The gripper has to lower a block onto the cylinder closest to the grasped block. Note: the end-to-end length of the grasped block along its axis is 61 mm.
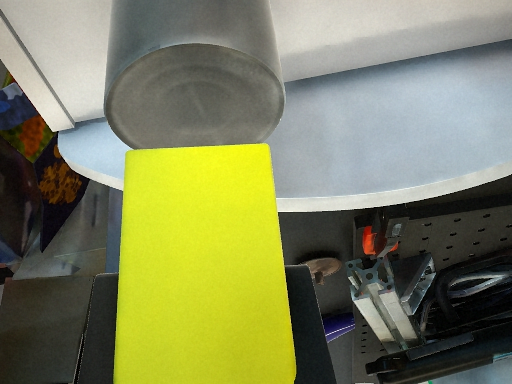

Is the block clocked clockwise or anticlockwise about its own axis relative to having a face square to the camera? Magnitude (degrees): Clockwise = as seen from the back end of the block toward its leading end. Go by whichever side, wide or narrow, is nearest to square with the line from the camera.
2° anticlockwise

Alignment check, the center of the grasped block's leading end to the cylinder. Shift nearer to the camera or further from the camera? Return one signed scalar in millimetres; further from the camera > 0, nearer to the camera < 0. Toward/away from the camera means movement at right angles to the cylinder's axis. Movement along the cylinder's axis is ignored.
-1.7

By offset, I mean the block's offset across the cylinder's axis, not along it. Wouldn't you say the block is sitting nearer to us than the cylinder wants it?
No

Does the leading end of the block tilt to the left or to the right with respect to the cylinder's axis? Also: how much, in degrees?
1° right

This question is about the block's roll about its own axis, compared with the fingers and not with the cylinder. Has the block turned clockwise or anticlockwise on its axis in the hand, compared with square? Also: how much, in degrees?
0°

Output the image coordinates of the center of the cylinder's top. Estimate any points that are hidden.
[196, 110]

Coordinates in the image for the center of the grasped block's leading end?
[201, 185]

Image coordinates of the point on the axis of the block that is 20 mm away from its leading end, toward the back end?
[204, 265]

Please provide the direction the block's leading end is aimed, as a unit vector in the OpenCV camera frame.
[-0.08, -0.82, 0.56]

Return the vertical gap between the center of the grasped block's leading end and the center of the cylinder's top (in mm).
21.2

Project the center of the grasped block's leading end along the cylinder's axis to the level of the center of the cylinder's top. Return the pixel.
[197, 115]
